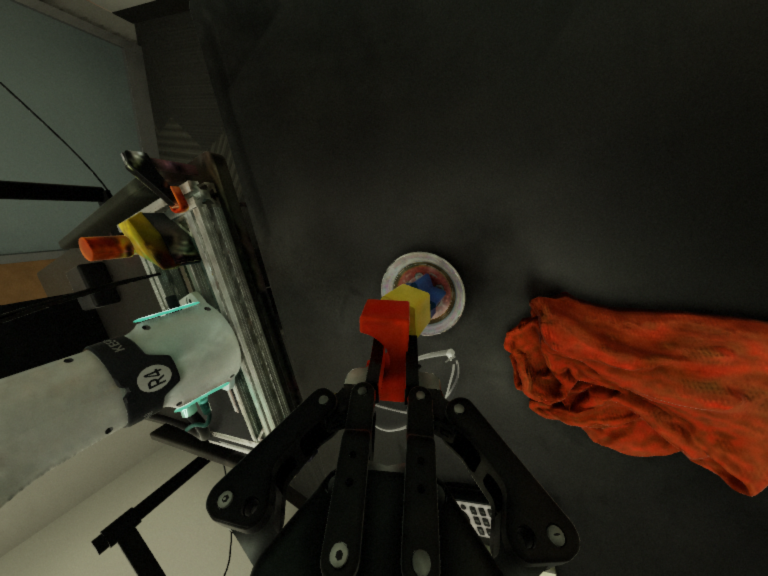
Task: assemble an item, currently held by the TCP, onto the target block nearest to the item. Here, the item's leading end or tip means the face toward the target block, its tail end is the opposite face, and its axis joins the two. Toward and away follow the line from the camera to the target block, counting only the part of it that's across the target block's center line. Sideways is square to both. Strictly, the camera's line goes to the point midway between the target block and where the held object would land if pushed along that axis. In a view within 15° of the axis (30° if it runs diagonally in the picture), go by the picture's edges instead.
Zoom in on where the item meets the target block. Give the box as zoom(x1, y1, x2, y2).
zoom(330, 260, 460, 390)
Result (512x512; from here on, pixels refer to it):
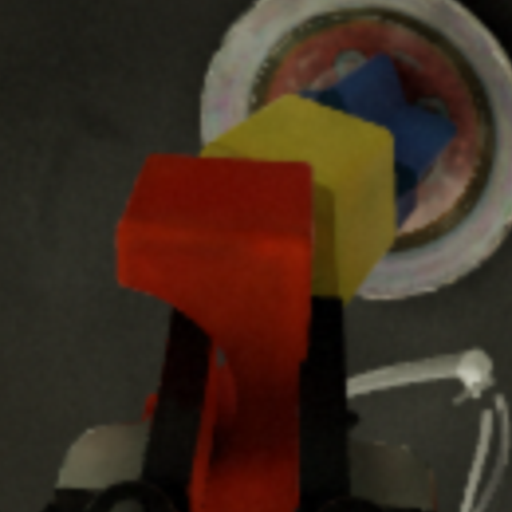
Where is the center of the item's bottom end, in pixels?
(225, 306)
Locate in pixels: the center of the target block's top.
(246, 245)
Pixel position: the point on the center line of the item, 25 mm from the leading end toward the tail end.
(212, 388)
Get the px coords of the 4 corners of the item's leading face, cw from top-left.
(146, 151), (313, 159), (297, 447), (148, 435)
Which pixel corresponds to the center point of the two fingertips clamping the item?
(257, 334)
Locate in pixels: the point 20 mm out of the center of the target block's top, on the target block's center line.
(201, 288)
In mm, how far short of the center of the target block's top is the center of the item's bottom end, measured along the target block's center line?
8.9 mm
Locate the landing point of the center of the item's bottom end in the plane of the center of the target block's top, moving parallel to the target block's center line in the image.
(244, 287)
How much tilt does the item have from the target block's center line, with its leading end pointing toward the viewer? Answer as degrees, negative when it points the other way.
-9.9
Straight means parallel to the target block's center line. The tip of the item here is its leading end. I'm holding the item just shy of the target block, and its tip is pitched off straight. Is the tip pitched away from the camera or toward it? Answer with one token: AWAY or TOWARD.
AWAY
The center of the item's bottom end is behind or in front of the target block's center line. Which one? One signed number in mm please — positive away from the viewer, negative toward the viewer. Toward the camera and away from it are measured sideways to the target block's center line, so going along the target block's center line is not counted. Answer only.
7.0
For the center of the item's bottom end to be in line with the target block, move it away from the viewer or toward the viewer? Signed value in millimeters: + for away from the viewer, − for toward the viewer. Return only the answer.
-7.0
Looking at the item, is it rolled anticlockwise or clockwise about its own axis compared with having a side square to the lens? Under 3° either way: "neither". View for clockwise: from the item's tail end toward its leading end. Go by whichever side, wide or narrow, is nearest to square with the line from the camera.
anticlockwise
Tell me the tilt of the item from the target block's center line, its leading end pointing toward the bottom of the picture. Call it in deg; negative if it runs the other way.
-17.2
